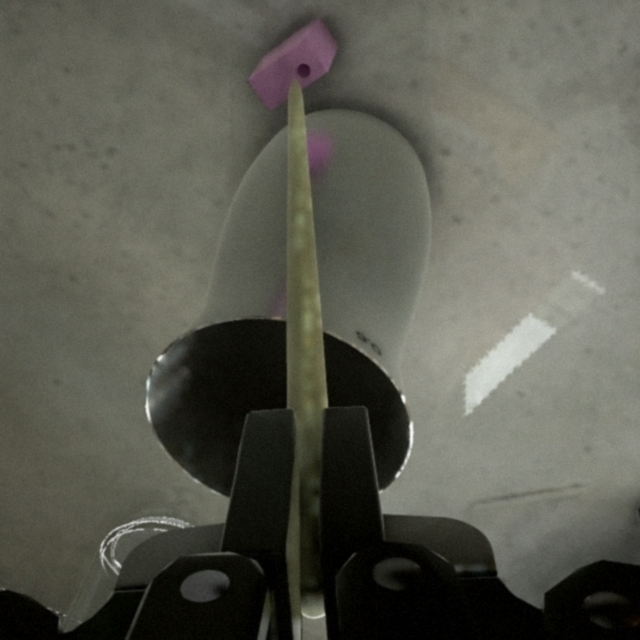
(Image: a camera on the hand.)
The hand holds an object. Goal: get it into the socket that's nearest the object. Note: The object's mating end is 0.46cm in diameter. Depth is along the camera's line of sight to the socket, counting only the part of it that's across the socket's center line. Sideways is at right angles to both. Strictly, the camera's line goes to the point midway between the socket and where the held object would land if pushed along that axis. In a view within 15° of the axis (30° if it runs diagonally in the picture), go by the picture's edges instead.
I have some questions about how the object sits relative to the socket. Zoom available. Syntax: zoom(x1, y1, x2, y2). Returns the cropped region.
zoom(240, 30, 340, 130)
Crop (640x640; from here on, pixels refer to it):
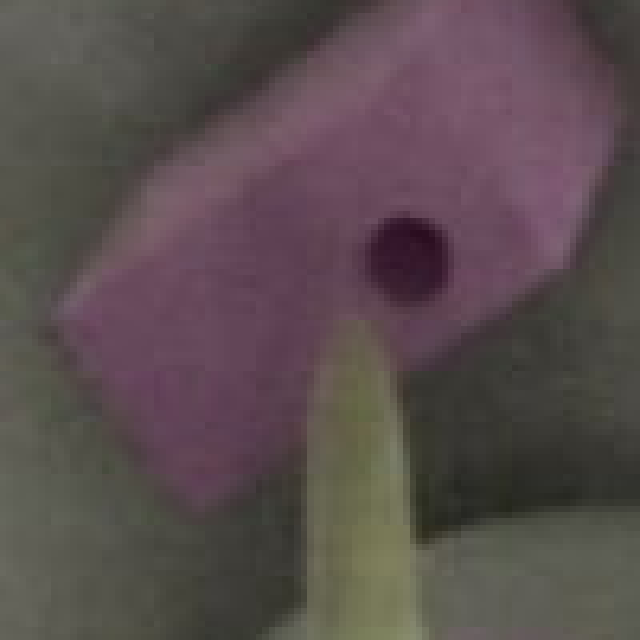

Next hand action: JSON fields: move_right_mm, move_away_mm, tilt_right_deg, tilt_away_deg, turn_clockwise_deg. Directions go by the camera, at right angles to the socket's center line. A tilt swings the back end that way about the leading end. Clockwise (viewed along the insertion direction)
{"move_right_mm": 1.0, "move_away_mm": -3.3, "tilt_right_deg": -9, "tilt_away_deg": 6, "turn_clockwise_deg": 0}

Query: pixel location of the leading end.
(351, 333)

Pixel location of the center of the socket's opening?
(407, 260)

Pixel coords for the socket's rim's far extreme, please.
(387, 299)

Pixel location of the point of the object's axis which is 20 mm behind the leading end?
(356, 443)

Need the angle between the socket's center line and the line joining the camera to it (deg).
20

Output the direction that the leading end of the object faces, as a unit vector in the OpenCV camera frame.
[-0.04, -0.57, 0.82]

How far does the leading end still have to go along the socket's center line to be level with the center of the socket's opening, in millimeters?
6.1 mm

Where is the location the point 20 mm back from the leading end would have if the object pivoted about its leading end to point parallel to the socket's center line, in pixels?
(290, 452)

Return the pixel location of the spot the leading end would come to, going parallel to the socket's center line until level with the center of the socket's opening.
(369, 299)
